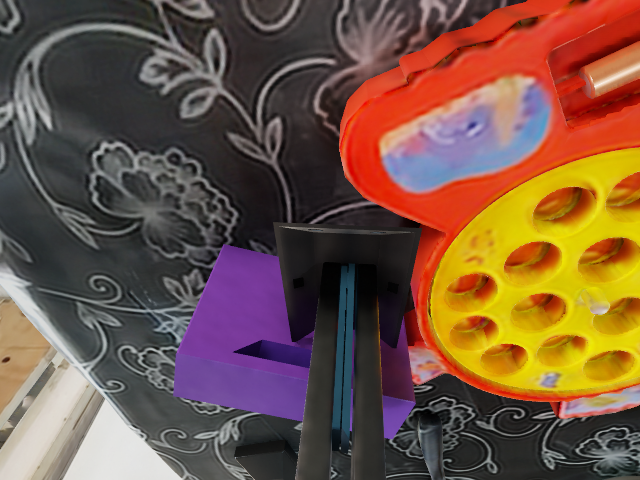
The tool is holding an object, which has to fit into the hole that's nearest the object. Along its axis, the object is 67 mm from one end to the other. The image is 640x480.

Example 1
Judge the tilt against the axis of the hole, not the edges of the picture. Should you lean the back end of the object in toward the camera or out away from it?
away
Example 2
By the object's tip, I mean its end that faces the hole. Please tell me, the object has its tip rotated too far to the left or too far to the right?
Too far to the right.
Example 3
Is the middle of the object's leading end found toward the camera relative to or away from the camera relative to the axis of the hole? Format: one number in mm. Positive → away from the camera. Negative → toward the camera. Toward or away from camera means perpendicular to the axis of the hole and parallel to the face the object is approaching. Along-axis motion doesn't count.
12.8
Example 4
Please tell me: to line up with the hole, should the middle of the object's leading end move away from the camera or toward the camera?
Toward
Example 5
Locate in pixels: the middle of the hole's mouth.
x=287, y=354
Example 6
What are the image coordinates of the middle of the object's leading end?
x=344, y=335
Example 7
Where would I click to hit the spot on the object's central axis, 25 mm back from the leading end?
x=345, y=300
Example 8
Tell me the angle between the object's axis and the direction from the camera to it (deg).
29.9 degrees
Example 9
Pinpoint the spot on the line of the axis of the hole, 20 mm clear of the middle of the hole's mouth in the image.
x=298, y=319
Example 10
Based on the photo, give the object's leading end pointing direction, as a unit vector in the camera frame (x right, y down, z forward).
[0.03, 0.68, 0.73]
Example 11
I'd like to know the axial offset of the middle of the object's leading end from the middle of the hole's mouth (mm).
6.8 mm
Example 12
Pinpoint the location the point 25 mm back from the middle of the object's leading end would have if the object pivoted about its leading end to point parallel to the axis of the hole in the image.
x=362, y=291
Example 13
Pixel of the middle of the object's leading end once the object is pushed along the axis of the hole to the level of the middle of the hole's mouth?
x=339, y=346
